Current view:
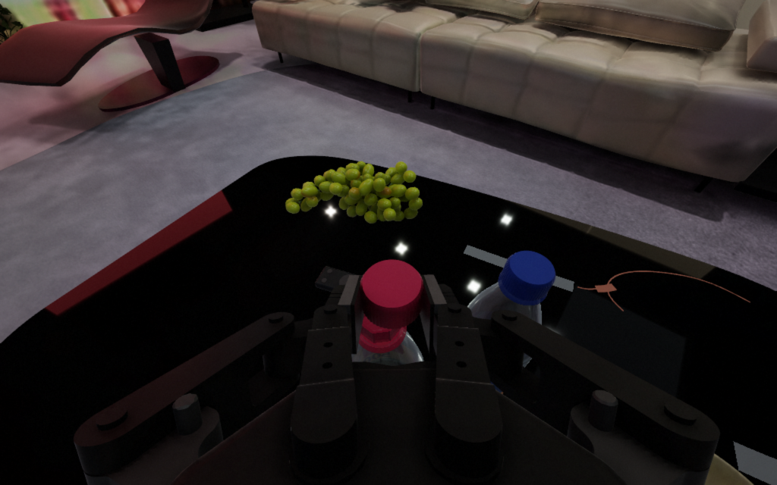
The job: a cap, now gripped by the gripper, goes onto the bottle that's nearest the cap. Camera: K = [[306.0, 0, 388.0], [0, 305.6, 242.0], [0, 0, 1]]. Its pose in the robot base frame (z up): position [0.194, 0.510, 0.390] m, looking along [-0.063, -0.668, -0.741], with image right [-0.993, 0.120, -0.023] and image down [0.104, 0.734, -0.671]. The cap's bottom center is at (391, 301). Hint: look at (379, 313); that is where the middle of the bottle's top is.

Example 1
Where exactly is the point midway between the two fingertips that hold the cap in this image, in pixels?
(391, 298)
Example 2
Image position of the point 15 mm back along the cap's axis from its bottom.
(391, 283)
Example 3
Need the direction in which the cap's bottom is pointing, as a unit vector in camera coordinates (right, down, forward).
[0.01, 0.69, 0.73]
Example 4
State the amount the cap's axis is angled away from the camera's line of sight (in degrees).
32.5°
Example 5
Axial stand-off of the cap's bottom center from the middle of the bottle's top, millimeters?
23 mm
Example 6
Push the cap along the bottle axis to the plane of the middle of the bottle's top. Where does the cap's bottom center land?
(392, 322)
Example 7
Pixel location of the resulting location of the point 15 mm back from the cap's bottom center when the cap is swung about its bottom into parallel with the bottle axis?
(391, 283)
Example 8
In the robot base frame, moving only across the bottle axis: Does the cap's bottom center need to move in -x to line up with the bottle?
no
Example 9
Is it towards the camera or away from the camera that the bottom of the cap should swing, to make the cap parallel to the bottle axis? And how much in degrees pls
away, 1.2°
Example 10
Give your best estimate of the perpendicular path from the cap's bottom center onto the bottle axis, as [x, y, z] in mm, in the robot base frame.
[6.8, -6.8, 0.0]
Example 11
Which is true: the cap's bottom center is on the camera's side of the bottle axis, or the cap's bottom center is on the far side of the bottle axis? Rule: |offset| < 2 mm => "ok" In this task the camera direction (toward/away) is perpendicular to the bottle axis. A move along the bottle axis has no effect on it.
camera's side
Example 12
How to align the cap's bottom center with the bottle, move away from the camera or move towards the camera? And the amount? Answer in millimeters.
away, 6 mm
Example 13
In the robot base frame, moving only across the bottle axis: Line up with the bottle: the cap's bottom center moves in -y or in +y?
-y
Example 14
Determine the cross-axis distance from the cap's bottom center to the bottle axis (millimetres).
10 mm
